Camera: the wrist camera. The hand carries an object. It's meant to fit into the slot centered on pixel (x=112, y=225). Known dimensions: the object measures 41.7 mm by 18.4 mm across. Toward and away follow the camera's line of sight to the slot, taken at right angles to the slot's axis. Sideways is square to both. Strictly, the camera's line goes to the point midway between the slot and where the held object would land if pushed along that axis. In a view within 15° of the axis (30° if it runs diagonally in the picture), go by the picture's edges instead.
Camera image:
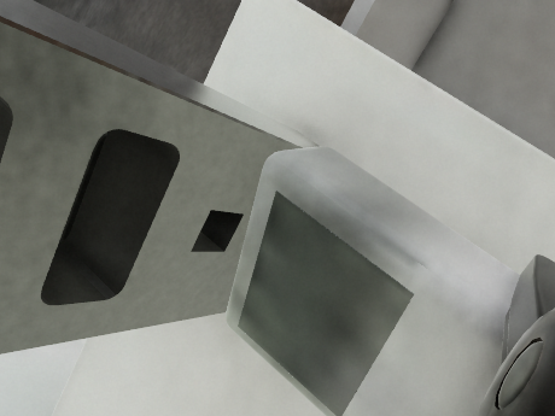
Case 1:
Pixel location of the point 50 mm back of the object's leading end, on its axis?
[472, 399]
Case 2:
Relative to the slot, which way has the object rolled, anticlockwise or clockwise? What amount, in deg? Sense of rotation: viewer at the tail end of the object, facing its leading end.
anticlockwise, 19 degrees
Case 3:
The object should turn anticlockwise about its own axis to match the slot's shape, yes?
no
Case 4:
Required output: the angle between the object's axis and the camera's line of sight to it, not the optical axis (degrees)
59 degrees
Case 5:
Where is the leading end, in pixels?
[268, 236]
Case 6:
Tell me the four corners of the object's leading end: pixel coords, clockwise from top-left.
[260, 147], [323, 141], [272, 294], [218, 320]
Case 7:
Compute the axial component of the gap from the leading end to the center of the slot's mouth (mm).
30.5 mm
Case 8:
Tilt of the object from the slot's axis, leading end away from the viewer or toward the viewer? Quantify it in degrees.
0 degrees
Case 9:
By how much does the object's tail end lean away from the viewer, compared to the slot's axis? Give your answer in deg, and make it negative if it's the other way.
0
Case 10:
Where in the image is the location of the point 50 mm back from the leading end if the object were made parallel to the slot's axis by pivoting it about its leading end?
[472, 399]
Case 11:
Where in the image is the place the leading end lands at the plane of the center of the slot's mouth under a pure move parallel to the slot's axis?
[172, 159]
